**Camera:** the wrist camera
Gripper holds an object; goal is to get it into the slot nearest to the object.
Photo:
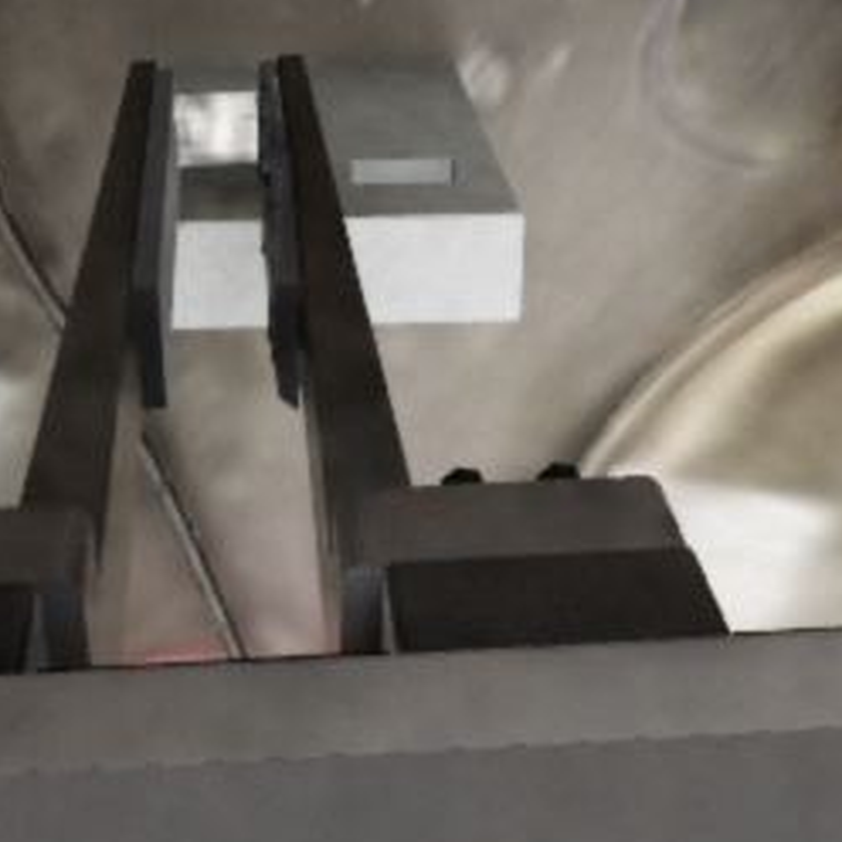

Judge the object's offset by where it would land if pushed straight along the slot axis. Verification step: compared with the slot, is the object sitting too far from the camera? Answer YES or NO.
NO

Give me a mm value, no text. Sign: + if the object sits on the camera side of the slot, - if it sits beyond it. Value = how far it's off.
6.3

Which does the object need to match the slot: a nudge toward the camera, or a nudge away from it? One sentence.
It needs a nudge away from the camera.

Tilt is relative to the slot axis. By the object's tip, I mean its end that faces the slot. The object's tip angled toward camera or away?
away

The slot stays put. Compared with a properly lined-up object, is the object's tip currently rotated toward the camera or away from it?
The tip is rotated 22.4° away from the camera.

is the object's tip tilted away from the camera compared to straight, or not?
yes
